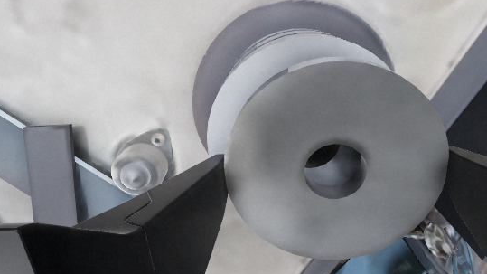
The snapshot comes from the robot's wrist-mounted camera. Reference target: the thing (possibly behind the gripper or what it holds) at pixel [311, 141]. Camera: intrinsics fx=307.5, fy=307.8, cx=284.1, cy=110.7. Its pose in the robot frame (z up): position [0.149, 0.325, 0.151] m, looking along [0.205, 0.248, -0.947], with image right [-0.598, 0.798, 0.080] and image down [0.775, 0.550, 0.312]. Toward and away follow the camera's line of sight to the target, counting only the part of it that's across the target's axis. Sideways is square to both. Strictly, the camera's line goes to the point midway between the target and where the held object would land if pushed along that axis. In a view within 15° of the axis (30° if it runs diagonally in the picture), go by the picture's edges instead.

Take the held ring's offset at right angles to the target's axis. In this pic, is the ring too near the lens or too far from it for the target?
Too far
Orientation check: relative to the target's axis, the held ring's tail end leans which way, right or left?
left
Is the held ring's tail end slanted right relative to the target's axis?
no
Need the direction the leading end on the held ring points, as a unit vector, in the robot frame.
[-0.07, 0.06, -1.00]
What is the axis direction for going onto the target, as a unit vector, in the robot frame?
[0.00, 0.00, -1.00]
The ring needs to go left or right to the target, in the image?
Left
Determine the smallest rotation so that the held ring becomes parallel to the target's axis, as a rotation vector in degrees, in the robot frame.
[-3, -4, 0]
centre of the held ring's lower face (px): (332, 160)
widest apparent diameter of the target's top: 207 px
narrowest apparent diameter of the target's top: 188 px
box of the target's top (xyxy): [206, 36, 410, 226]
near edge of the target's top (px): (267, 45)
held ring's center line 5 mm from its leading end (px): (334, 167)
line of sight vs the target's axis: 26 degrees
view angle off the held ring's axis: 29 degrees
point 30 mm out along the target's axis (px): (329, 186)
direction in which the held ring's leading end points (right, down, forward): [0.01, -0.33, 0.94]
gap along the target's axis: 4 mm
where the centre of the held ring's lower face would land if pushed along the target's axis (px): (329, 155)
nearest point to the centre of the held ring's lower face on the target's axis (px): (313, 146)
